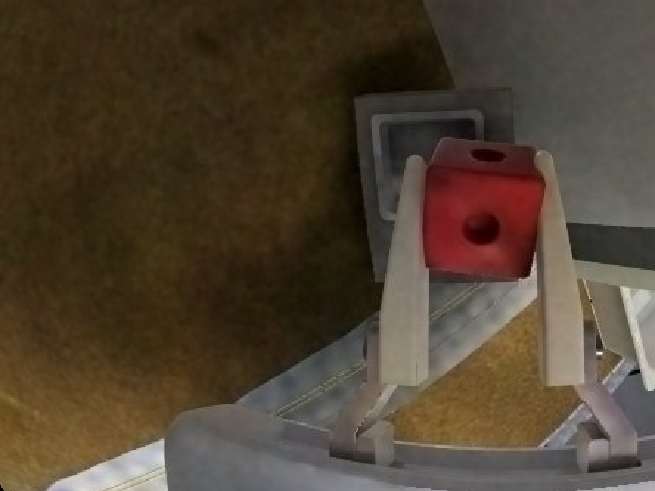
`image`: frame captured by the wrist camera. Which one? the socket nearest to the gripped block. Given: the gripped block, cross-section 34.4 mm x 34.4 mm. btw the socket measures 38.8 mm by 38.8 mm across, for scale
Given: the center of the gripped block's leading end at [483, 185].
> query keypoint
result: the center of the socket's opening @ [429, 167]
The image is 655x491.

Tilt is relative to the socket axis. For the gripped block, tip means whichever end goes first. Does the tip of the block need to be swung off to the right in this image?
Yes.

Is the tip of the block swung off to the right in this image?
No.

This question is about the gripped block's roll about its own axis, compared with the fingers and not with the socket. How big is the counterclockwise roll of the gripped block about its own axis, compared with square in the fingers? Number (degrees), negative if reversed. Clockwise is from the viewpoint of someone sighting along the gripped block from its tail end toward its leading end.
-8.5

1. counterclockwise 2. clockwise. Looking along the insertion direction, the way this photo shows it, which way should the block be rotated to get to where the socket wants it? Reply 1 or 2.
1

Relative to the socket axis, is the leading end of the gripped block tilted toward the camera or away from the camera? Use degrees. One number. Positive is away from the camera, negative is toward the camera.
-5.0

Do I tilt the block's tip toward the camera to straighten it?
No.

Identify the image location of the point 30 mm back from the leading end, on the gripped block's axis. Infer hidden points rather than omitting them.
[480, 222]

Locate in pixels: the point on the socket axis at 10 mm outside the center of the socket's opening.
[425, 174]

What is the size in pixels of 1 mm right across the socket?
2.5

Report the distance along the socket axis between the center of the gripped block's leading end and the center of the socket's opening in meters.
0.015 m

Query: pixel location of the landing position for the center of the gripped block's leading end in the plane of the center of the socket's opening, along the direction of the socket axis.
[484, 174]
